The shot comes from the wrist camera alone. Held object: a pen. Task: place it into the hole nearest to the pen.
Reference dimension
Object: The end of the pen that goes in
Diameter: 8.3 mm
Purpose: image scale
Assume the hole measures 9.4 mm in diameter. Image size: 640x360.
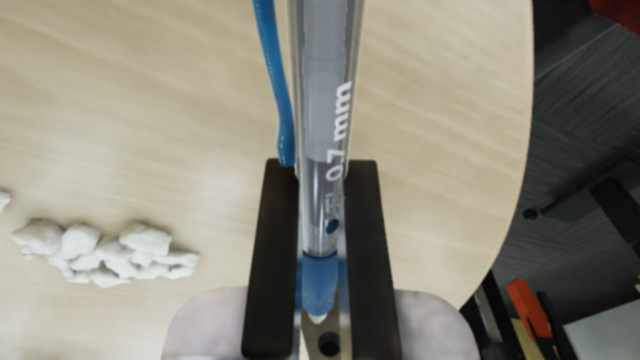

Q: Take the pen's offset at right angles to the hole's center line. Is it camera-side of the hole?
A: No.
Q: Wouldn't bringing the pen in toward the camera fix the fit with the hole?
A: Yes
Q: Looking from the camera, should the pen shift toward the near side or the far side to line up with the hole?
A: Near side
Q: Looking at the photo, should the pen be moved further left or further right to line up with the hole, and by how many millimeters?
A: Further right, 3 mm
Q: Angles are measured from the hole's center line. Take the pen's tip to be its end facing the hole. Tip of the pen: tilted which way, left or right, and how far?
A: 3° to the left
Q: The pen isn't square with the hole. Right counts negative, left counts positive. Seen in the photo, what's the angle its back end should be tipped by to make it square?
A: 3°
